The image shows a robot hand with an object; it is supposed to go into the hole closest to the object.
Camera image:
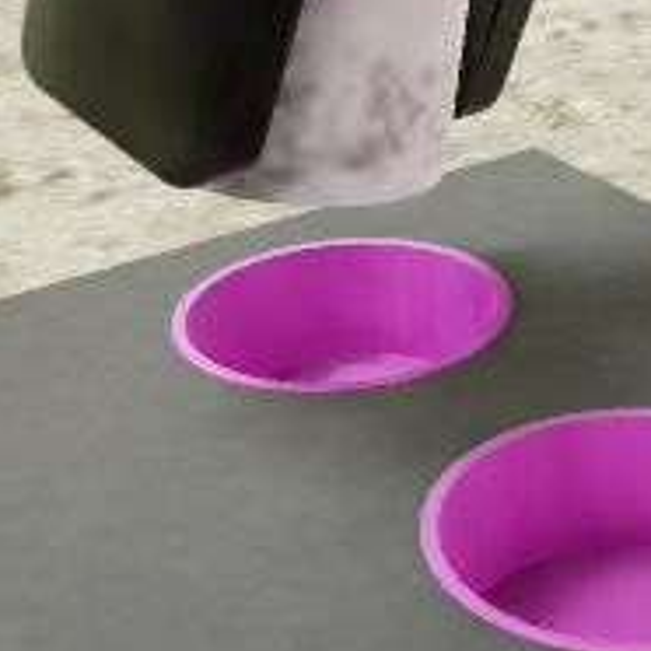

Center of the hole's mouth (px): (342, 307)
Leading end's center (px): (283, 145)
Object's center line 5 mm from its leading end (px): (288, 90)
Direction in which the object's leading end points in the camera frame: [-0.14, 0.88, 0.46]
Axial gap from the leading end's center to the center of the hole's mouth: 20.0 mm
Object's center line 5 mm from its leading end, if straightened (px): (277, 90)
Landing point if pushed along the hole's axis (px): (305, 347)
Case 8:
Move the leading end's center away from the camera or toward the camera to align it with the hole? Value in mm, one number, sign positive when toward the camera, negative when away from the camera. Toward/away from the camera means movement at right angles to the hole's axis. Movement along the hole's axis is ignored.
-7.8
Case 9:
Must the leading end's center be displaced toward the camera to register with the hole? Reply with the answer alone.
No
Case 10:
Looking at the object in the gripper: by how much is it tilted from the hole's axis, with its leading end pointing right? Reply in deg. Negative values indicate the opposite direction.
-11
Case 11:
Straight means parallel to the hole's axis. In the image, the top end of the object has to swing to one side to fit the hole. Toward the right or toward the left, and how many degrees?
Toward the left, 11°
